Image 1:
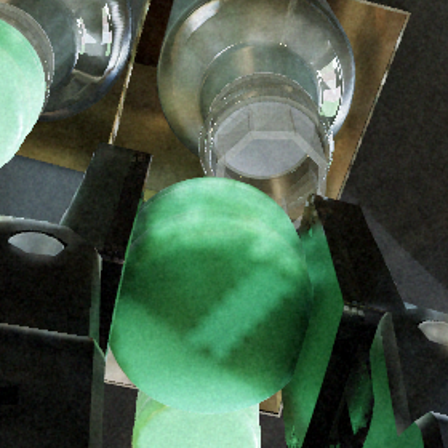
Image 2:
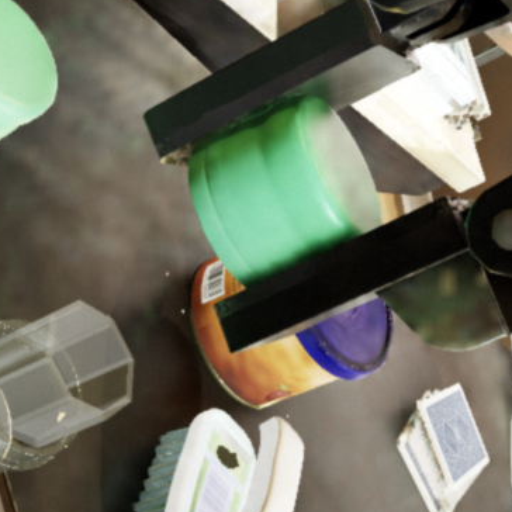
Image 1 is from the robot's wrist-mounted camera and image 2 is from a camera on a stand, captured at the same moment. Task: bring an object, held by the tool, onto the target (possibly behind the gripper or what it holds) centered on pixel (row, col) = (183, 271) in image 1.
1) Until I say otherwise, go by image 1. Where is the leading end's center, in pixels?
(210, 263)
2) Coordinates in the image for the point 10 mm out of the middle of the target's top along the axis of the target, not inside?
(274, 206)
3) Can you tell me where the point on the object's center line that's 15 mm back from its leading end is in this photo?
(210, 312)
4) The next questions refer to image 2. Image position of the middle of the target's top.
(92, 358)
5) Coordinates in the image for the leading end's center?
(237, 218)
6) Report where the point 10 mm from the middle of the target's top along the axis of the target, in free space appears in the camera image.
(139, 337)
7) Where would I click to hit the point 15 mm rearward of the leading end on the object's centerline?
(323, 177)
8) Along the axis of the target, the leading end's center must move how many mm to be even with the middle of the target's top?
34 mm
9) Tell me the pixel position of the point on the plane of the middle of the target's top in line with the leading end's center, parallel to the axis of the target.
(70, 299)
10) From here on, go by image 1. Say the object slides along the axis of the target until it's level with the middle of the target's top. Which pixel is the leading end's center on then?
(212, 173)
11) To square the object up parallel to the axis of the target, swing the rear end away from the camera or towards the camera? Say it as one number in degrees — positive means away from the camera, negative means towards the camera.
4.0
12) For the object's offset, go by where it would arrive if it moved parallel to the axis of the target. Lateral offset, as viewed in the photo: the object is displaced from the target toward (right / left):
Left
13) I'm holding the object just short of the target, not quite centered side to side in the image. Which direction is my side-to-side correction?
Rightward.
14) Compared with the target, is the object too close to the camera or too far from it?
Too close
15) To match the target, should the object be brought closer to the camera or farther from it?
Farther
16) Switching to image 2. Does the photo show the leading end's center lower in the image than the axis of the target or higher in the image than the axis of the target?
higher
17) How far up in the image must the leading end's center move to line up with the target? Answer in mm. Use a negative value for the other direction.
-10
